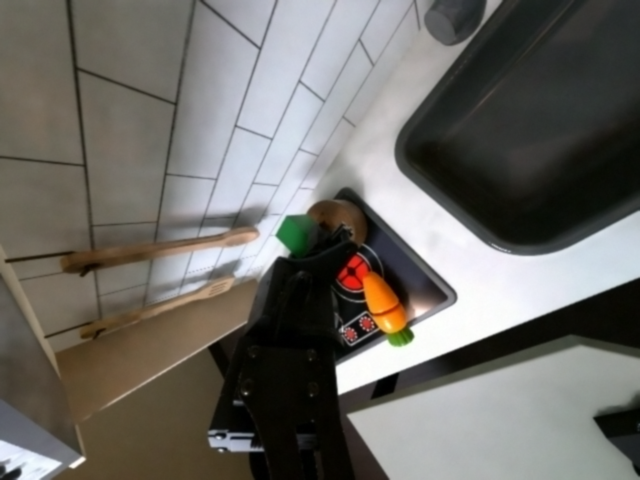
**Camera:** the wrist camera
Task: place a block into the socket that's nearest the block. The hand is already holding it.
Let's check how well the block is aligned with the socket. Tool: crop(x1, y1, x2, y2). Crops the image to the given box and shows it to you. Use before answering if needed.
crop(260, 160, 370, 270)
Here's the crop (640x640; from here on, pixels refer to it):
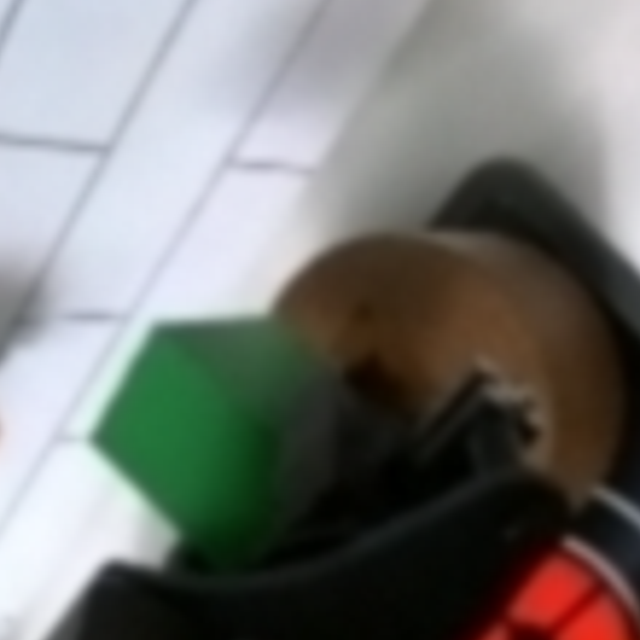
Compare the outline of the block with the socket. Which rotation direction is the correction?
Clockwise
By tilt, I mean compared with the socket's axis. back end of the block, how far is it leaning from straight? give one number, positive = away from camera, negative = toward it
-5.9°
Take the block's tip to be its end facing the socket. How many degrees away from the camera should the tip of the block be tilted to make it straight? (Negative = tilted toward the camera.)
-5.9°
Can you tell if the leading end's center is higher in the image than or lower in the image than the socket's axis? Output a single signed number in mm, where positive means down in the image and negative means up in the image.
-1.2
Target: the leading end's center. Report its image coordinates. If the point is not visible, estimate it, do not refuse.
(306, 428)
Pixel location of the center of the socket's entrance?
(384, 415)
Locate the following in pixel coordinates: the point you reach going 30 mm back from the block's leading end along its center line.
(217, 451)
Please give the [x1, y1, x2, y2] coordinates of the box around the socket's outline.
[292, 300, 488, 528]
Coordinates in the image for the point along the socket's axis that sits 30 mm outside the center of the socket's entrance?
(301, 436)
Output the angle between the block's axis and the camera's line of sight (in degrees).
31.3°
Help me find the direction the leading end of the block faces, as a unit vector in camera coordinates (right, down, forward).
[0.47, -0.16, 0.87]
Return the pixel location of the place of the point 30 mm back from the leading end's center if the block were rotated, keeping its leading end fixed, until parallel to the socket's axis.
(203, 453)
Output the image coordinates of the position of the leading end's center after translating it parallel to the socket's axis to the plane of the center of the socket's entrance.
(382, 410)
